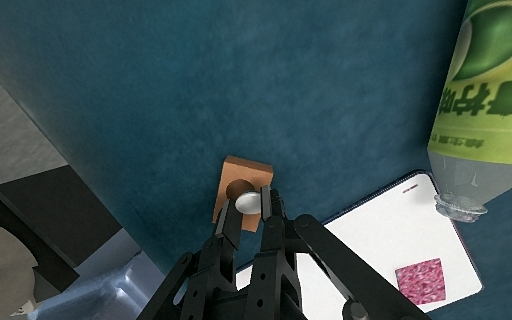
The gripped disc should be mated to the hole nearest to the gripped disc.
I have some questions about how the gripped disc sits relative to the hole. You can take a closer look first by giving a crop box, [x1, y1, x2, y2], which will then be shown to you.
[180, 140, 290, 250]
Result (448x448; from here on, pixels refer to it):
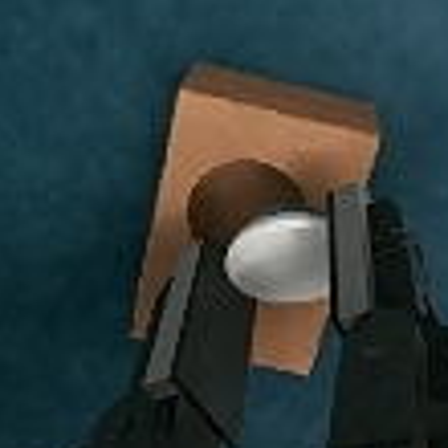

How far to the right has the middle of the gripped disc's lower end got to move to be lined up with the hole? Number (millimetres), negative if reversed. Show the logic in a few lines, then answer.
Leading end at (290, 232), hole at (246, 215)
Gap along the axis ≈ 15.0 mm
Pushed straight in, it lands at (292, 200)
Its miss has a component of 43.2 px to the right
Scale that way ≈ 4.07 px/mm
Offset = 43.2 / 4.07 = 10.6 mm
=> -10.6

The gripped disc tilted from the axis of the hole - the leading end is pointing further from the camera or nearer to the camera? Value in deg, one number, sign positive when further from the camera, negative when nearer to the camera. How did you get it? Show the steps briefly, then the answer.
Leading end at (290, 232)
10 mm back along its center line: (292, 270)
If it were straight, that would be at (287, 256)
The difference has a component of 15.2 px further from the camera
At about 4.16 px/mm, that's 15.2 / 4.16 = 3.7 mm
Its tail end leans asin(3.7 / 10) = 22° that way, so its leading end points nearer to the camera
=> -22

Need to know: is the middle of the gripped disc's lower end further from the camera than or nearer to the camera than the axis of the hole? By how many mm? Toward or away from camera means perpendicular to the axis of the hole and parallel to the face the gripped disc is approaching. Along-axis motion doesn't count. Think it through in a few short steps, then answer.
Leading end at (290, 232), hole at (246, 215)
Gap along the axis ≈ 15.0 mm
Pushed straight in, it lands at (292, 200)
Its miss has a component of 21.3 px nearer to the camera
Scale that way ≈ 3.64 px/mm
Offset = 21.3 / 3.64 = 5.9 mm
=> nearer, 5.9 mm

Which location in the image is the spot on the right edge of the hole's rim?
(306, 224)

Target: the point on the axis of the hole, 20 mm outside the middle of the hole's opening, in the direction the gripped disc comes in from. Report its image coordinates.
(236, 260)

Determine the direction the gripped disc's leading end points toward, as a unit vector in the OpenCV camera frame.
[-0.08, -0.64, 0.76]

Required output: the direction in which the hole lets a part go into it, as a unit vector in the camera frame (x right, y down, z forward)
[0.02, -0.30, 0.96]
